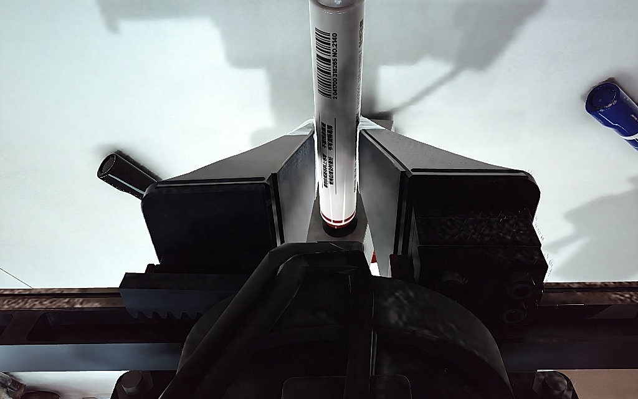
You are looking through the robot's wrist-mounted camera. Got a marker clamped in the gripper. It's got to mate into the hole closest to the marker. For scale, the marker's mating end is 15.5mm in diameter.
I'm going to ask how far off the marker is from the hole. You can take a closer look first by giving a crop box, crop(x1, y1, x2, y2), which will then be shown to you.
crop(280, 130, 410, 260)
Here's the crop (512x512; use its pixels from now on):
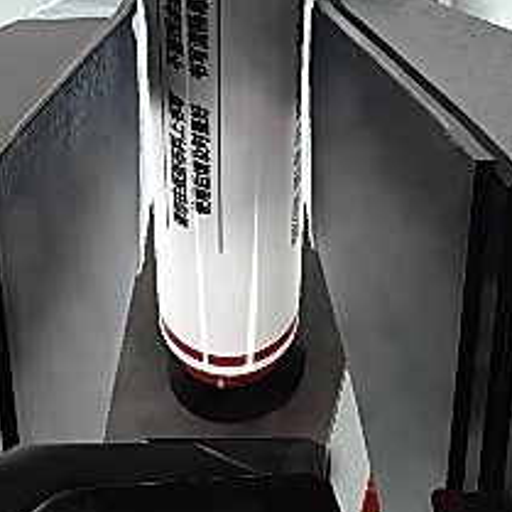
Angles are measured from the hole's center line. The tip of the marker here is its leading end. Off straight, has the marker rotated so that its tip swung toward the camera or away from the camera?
Away from the camera
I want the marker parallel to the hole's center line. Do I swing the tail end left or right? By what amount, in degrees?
8° left
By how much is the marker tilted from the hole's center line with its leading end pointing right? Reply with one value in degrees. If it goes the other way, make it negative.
-8
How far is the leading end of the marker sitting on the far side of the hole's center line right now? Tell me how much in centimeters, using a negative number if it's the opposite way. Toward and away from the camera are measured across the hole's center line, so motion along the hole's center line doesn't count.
0.0
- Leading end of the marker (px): (228, 344)
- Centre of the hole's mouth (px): (236, 362)
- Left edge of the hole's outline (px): (169, 382)
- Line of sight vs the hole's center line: 32°
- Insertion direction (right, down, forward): [0.19, 0.55, 0.81]
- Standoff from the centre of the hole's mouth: 0.4 cm
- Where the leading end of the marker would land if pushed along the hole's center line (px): (234, 362)
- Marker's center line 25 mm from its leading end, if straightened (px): (190, 217)
